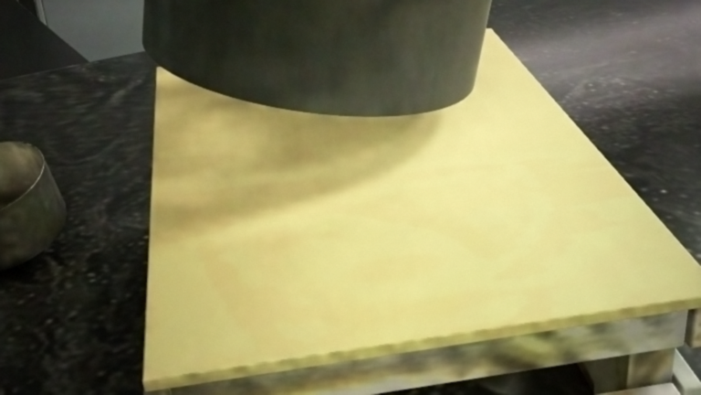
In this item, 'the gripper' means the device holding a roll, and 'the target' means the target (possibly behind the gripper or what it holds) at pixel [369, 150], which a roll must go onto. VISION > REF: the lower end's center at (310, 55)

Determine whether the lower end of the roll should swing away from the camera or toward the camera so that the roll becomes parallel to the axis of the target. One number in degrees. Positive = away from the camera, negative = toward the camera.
4

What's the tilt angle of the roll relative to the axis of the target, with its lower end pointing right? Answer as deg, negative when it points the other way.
-12

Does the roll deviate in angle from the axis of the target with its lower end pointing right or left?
Left

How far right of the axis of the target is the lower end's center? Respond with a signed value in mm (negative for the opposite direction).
-13.1

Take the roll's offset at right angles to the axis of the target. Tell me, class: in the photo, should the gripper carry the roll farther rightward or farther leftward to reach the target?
It should carry it farther rightward.

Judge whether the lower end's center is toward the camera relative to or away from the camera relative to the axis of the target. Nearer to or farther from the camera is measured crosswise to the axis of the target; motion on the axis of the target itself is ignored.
Away

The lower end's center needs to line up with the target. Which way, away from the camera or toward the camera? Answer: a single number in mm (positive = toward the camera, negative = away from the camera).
24.0

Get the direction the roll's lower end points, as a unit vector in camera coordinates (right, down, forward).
[-0.14, 0.89, 0.42]

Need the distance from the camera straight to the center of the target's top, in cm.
24.5 cm

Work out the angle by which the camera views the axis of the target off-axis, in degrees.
63 degrees

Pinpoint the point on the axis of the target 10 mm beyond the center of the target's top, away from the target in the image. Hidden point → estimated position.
(366, 114)

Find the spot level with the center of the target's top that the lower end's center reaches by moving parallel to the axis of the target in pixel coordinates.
(316, 115)

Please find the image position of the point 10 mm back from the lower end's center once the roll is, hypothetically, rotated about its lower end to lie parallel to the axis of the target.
(307, 19)

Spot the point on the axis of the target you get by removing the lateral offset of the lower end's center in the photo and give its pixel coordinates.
(364, 86)
